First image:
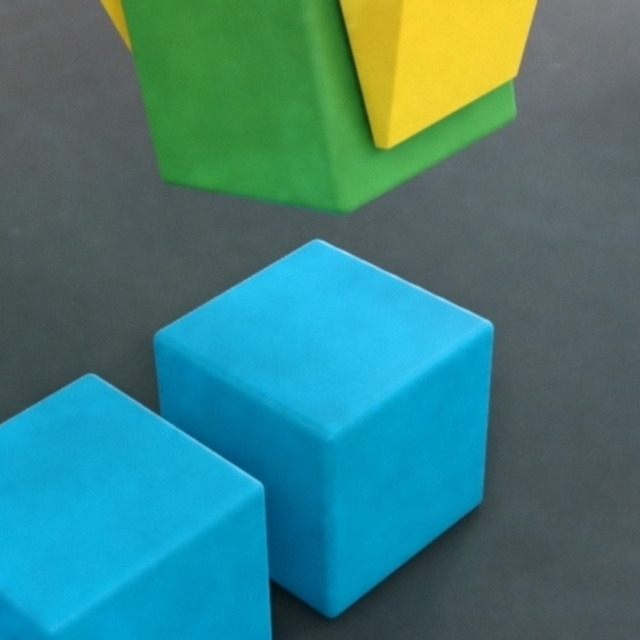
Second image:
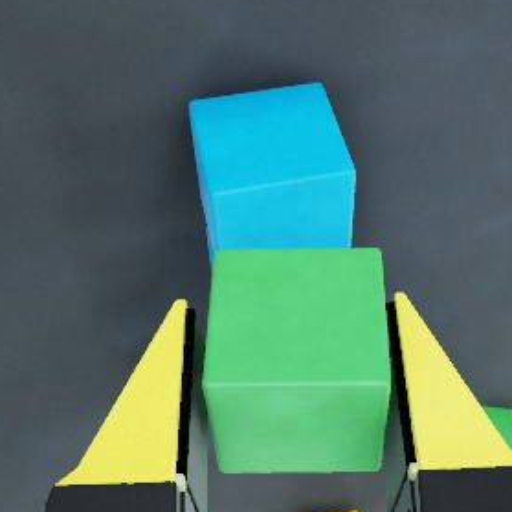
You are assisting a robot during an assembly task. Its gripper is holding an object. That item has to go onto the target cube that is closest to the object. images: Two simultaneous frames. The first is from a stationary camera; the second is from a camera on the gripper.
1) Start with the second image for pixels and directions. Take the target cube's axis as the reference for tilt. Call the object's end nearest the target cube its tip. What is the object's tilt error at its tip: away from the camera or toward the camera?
The tip is off by 3.5° away from the camera.
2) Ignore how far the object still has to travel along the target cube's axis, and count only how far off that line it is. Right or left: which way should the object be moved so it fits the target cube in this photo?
right
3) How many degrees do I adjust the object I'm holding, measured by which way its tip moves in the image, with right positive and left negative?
-12.8°
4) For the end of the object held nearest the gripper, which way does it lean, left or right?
left
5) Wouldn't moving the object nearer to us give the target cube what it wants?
No
